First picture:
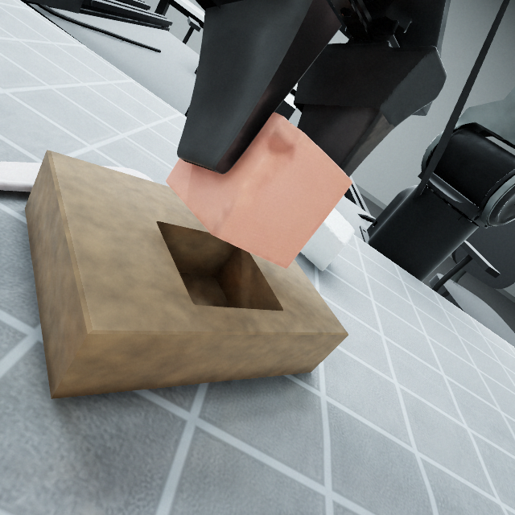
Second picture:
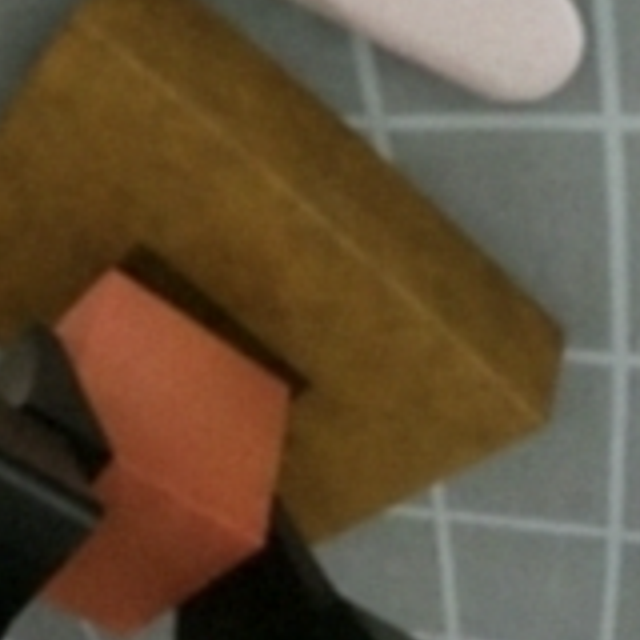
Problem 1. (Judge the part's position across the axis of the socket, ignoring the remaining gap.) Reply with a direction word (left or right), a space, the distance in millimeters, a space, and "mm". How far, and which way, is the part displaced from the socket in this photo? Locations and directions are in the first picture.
left 6.1 mm

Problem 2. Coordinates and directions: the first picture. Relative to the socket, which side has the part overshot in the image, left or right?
Left

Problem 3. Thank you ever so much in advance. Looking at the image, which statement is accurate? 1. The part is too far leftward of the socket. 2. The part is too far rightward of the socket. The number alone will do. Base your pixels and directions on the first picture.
1

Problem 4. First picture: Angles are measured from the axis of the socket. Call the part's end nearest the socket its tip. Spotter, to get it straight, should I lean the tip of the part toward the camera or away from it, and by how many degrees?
Away from the camera, 14°

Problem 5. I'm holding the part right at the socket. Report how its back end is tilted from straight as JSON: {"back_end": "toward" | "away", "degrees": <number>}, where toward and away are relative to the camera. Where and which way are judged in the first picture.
{"back_end": "away", "degrees": 14}
